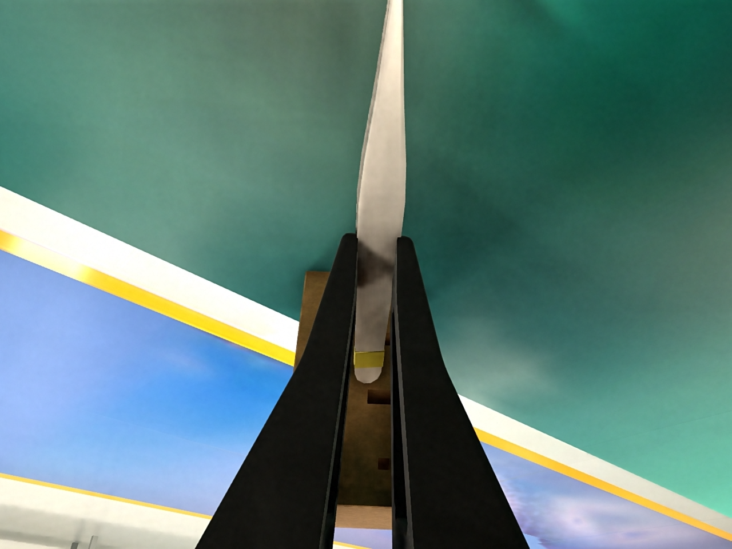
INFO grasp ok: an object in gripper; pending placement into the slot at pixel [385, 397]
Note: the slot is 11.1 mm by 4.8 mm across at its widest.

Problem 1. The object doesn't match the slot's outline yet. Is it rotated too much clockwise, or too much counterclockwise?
It's rotated too much counterclockwise.
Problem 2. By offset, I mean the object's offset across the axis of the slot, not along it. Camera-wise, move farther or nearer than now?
Nearer
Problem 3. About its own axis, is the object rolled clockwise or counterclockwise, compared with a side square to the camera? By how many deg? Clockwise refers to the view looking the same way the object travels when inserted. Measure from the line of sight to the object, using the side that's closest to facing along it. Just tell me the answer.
7° counterclockwise
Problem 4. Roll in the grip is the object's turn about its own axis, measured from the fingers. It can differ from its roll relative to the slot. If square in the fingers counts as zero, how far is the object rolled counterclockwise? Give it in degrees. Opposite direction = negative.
+6
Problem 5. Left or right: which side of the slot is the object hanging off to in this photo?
left
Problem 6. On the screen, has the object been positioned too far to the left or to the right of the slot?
It has been positioned too far to the left.
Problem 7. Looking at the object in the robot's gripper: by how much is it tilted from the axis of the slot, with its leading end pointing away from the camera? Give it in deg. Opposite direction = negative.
-4
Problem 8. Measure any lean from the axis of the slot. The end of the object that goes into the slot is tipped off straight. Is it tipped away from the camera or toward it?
toward
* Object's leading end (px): [367, 380]
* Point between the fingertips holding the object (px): [376, 243]
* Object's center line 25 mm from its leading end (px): [369, 337]
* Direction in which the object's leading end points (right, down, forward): [-0.02, 0.63, 0.78]
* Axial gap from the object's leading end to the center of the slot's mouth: 2 mm
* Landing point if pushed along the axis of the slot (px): [367, 382]
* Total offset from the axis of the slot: 8 mm
